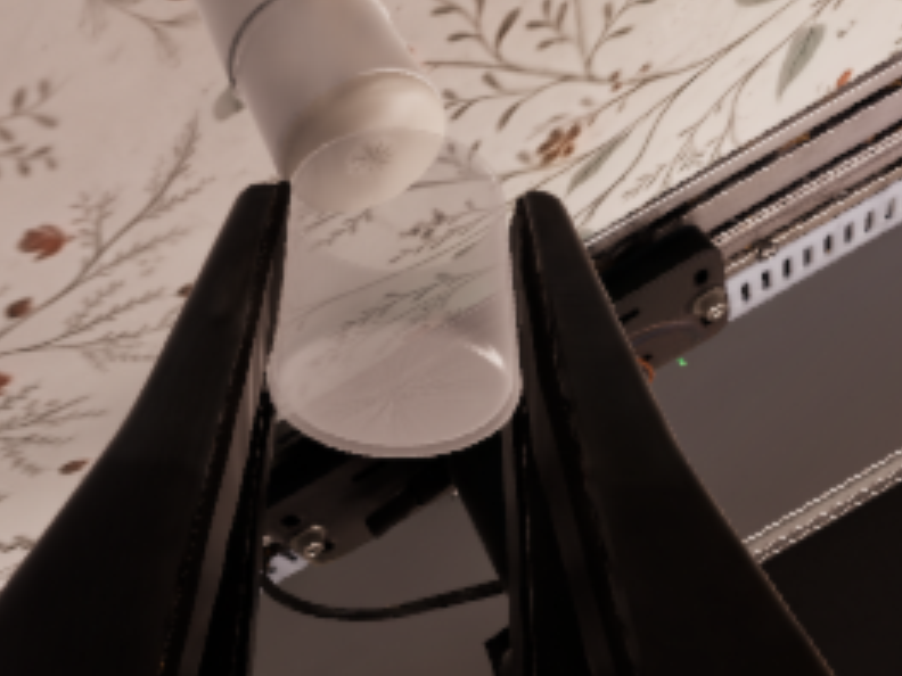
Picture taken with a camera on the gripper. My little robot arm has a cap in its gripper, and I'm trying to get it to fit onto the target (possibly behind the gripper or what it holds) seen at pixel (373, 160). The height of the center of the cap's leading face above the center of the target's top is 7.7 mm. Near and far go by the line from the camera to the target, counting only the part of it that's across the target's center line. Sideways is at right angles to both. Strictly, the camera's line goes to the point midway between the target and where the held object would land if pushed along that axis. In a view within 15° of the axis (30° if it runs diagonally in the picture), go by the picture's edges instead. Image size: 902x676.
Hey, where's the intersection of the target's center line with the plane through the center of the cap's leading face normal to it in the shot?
(398, 203)
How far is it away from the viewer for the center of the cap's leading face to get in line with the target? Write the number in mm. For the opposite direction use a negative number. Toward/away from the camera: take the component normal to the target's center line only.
0
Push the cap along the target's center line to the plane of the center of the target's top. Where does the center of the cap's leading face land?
(371, 162)
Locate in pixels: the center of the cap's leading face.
(395, 205)
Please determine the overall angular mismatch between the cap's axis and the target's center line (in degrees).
24 degrees
